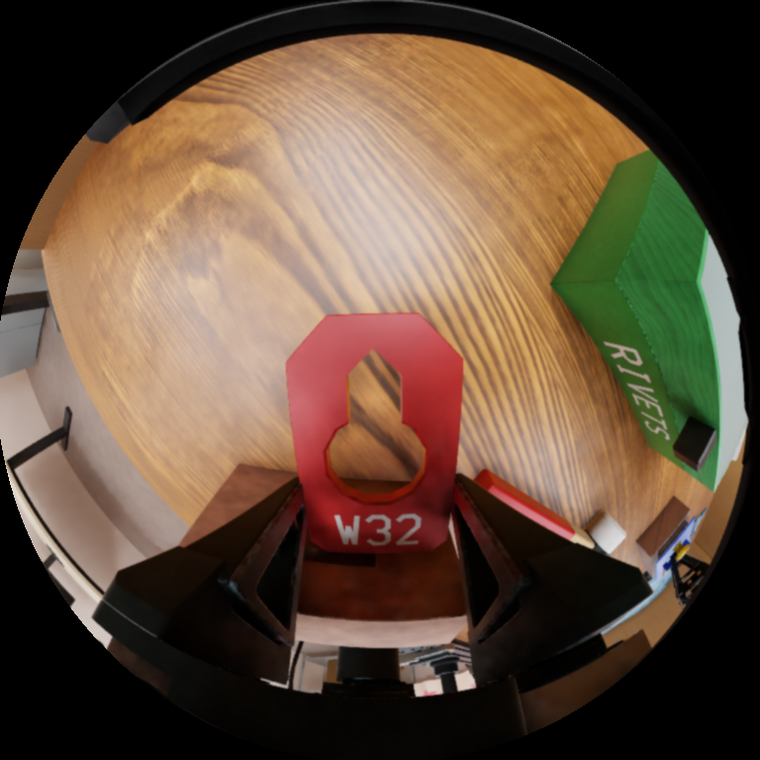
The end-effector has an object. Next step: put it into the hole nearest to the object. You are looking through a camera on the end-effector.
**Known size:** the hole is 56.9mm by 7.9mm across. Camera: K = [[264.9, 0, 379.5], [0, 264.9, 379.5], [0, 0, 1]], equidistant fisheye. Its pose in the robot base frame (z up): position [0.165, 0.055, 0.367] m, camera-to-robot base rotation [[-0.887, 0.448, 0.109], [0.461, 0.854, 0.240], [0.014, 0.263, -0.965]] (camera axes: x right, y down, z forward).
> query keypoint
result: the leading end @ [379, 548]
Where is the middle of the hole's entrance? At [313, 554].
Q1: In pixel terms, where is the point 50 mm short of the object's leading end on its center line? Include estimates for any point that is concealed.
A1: [376, 446]
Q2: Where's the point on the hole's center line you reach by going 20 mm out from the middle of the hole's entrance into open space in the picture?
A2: [309, 526]
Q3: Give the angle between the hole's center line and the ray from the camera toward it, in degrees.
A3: 37 deg
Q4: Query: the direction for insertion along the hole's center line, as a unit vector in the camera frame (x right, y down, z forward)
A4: [-0.08, 0.96, 0.26]
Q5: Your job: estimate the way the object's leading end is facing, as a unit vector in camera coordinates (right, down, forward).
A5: [0.02, 0.98, 0.18]
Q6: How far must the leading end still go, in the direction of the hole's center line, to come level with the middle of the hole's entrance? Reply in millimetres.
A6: 7.7 mm
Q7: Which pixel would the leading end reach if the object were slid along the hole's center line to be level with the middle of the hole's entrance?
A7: [377, 557]
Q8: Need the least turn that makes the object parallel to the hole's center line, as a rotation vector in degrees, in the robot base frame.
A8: [-4, 3, -6]
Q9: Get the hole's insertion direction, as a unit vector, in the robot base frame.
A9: [0.53, 0.85, 0.00]
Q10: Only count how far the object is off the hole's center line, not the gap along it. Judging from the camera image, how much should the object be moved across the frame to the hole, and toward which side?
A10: 28.7 mm toward the left
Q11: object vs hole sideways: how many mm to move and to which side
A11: 28.7 mm, left
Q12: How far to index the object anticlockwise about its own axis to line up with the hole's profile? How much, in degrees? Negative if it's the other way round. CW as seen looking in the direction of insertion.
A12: 1
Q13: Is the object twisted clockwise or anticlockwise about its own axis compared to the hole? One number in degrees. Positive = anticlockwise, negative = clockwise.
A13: -1
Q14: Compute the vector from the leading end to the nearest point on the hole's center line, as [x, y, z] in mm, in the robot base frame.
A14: [24.3, -15.2, 1.5]
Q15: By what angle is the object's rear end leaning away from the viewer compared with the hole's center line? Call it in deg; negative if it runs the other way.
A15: 5
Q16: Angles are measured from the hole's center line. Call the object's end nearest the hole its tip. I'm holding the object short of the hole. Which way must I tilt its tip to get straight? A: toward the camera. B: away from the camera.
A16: B
